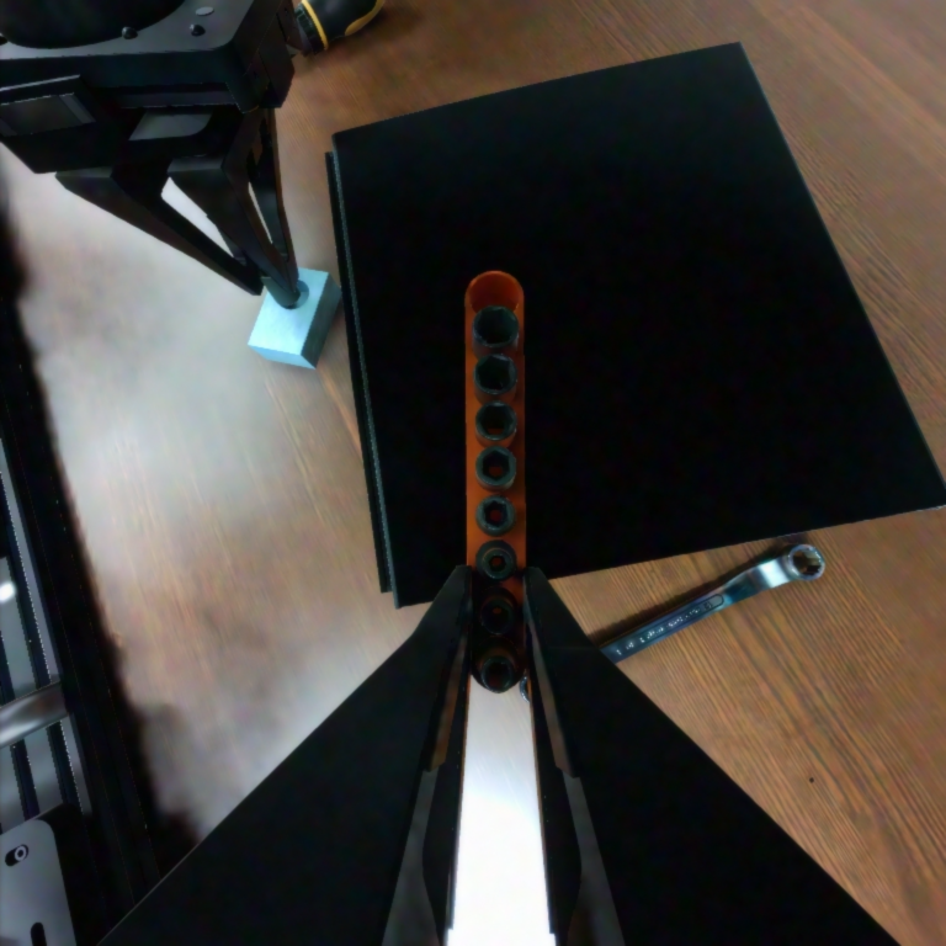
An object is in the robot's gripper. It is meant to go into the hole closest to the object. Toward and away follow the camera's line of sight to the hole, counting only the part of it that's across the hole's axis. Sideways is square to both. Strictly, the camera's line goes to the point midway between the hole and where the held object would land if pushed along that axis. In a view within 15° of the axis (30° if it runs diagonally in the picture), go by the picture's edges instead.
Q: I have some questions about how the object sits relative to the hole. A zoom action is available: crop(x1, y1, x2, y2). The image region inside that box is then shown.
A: crop(240, 250, 370, 380)
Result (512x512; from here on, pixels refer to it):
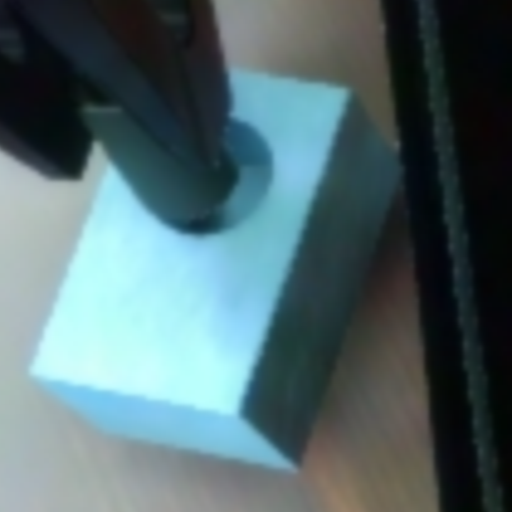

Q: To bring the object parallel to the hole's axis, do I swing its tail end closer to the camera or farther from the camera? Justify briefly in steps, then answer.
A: Bottom at (191, 185)
10 mm back along its center line: (153, 127)
If it were straight, that would be at (150, 139)
The difference has a component of 9.0 px farther from the camera
At about 5.65 px/mm, that's 9.0 / 5.65 = 1.6 mm
Its tail end leans asin(1.6 / 10) = 9° that way, so its bottom points closer to the camera
So: closer

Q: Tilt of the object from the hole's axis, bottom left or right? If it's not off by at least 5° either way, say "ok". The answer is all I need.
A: left

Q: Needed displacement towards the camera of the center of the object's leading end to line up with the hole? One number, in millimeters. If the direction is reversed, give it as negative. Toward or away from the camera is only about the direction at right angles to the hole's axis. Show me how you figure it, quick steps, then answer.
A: Bottom at (191, 185), hole at (208, 175)
Gap along the axis ≈ 4.2 mm
Pushed straight in, it lands at (206, 203)
Its miss has a component of 21.2 px closer to the camera
Scale that way ≈ 5.35 px/mm
Offset = 21.2 / 5.35 = 4.0 mm
So: -4.0

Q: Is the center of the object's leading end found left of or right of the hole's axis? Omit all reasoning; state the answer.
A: left

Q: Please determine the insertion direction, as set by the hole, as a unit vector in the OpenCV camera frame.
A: [0.07, 0.18, 0.98]

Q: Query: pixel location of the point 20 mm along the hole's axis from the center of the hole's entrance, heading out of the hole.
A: (128, 80)

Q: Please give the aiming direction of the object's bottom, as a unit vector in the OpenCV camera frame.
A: [0.06, 0.39, 0.92]

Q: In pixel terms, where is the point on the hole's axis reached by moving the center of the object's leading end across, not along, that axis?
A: (193, 157)
